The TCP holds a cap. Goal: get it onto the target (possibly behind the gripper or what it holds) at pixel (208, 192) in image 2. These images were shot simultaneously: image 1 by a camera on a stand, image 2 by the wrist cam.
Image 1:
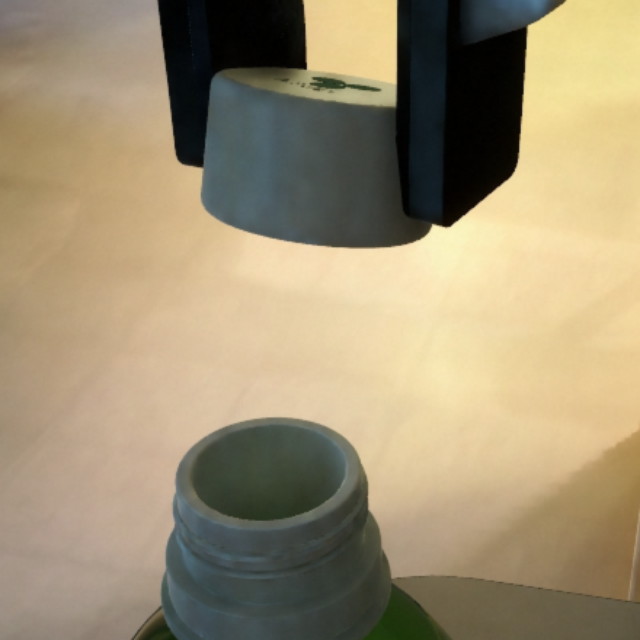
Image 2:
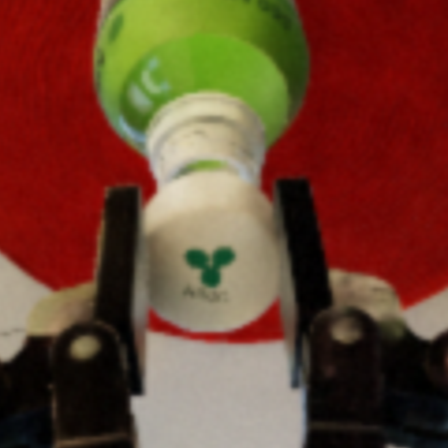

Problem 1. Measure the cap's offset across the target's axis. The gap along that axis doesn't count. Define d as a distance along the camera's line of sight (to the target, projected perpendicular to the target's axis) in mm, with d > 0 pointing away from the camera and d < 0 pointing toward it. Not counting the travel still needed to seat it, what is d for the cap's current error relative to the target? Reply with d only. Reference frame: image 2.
-14.7

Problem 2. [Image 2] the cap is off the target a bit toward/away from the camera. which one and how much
toward, 14.7 mm

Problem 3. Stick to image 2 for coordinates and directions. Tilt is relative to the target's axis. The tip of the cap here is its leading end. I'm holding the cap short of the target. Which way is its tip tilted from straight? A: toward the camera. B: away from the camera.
B

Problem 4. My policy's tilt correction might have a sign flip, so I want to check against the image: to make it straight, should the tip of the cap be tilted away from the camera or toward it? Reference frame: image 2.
The tip should be tilted toward the camera.

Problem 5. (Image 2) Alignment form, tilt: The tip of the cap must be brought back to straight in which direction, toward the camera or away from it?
The tip must be brought back 15° toward the camera.
